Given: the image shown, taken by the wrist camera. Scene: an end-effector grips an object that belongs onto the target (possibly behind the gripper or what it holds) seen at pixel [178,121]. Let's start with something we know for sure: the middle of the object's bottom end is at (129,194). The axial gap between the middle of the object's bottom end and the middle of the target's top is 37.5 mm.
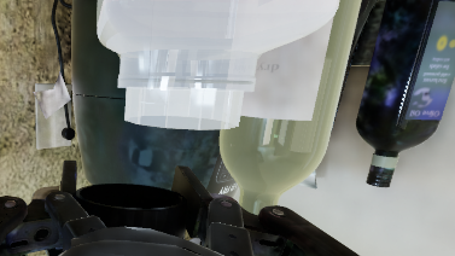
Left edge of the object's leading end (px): (76,189)
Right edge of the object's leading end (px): (187,199)
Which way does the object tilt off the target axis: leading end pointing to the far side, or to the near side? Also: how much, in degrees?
Far side, 7 degrees
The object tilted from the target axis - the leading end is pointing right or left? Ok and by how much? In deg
Left, 1 degree
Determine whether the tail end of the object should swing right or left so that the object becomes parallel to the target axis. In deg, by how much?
Left, 1 degree
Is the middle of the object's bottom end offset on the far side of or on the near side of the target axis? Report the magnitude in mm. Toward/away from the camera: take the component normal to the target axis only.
Hard to tell from this view: probably between 9.0 mm to the near side and 8.0 mm to the far side. I'd look again from closer, or from another side.
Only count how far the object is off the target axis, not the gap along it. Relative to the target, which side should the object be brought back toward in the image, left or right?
Right
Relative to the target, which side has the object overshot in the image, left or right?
Left
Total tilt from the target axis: 8 degrees
